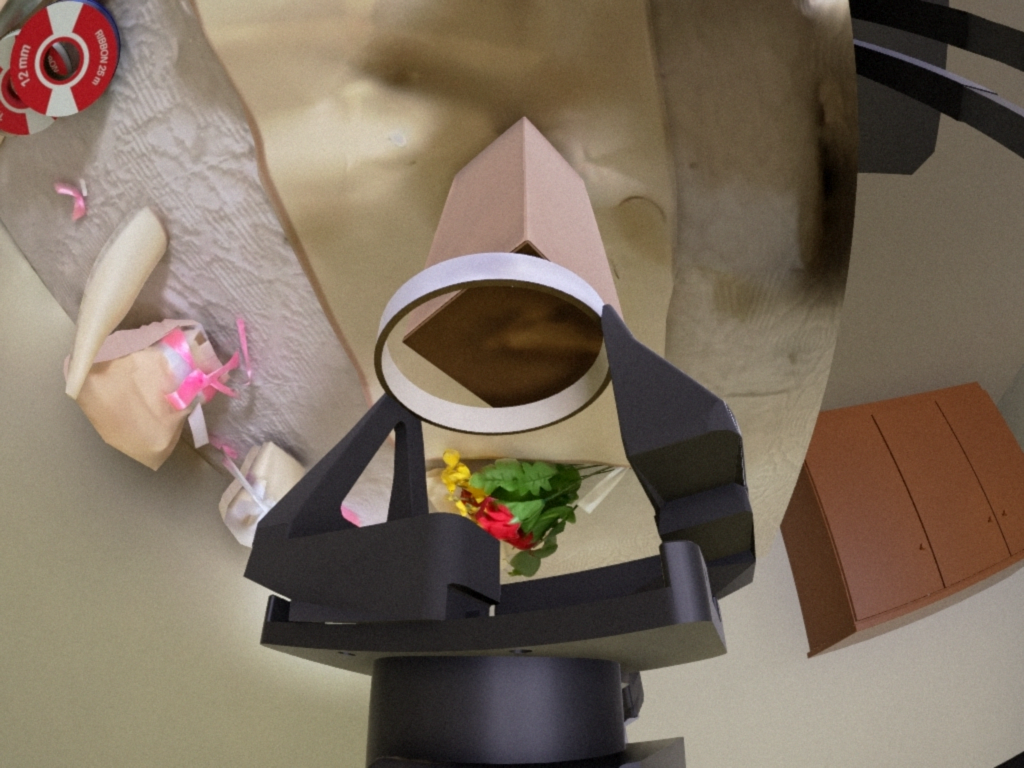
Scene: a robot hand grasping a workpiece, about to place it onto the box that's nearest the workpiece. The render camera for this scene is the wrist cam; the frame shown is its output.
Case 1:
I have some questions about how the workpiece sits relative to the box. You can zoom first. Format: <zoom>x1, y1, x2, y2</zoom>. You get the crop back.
<zoom>280, 160, 710, 590</zoom>
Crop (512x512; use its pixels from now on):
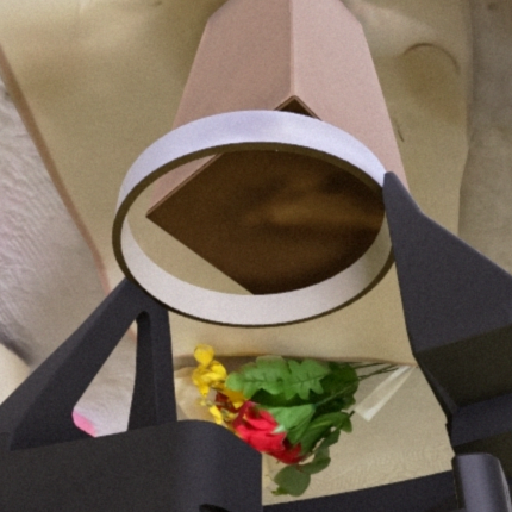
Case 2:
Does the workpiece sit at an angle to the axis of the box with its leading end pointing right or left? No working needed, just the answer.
left
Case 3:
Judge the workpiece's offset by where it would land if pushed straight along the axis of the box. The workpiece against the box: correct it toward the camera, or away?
away
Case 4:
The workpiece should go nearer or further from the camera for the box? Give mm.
Further, 7.4 mm.
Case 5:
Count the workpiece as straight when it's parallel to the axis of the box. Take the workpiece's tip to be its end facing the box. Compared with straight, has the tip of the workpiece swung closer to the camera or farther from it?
closer
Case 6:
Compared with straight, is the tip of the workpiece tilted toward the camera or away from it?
The tip is tilted 6° toward the camera.
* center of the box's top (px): [282, 221]
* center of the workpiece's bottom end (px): [256, 222]
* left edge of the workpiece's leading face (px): [119, 224]
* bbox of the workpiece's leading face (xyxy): [118, 111, 393, 299]
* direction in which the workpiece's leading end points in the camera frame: [-0.04, -0.80, 0.60]
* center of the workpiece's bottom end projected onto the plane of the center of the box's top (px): [257, 202]
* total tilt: 7°
